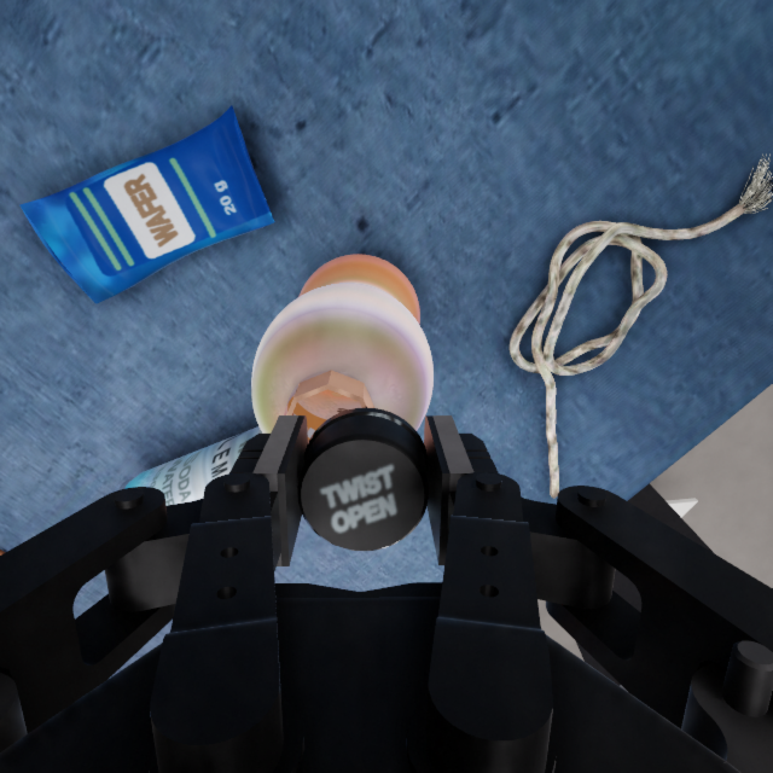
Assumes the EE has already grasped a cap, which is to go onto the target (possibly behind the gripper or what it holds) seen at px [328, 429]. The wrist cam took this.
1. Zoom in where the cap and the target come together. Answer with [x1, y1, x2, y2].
[260, 270, 570, 580]
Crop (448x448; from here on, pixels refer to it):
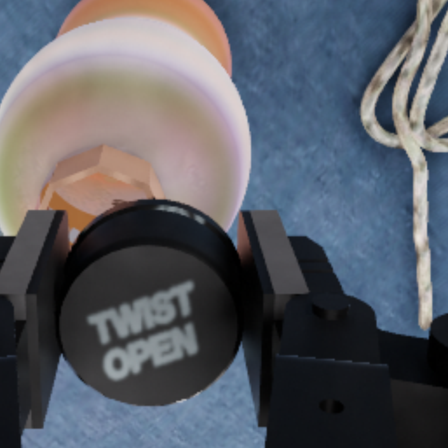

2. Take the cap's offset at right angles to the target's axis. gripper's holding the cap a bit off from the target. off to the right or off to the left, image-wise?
to the right

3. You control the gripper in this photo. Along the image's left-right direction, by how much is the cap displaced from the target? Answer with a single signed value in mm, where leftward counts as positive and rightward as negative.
-11.3 mm

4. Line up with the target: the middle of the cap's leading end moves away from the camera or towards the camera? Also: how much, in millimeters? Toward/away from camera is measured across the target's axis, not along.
Towards, 2.3 mm

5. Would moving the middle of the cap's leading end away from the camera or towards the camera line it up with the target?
Towards

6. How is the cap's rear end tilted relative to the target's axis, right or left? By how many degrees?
0 deg

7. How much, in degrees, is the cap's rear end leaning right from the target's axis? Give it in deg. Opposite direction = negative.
0

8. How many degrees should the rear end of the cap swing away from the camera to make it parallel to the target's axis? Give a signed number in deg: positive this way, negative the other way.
1
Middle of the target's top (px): (100,230)
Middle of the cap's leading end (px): (153,283)
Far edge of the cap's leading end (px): (143,363)
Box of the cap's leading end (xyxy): [63, 199, 243, 363]
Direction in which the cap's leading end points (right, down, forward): [-0.02, -0.30, 0.95]
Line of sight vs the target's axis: 23 deg
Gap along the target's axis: 16.2 mm
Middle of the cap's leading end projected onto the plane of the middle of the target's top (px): (154,247)
